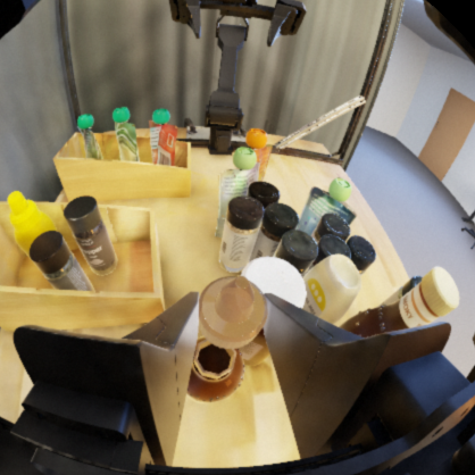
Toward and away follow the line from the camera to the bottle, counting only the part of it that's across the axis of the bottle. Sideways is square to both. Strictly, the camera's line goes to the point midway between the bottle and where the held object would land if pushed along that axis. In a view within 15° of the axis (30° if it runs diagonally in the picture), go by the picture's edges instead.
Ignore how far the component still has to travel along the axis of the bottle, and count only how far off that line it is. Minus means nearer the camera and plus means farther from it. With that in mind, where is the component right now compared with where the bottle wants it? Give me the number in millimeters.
+11.8 mm
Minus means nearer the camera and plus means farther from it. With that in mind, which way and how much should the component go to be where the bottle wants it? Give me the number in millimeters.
-11.8 mm
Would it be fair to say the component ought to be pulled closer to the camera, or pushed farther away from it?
pulled
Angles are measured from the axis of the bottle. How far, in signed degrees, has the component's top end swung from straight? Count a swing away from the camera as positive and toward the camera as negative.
-5°
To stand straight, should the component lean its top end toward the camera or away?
away
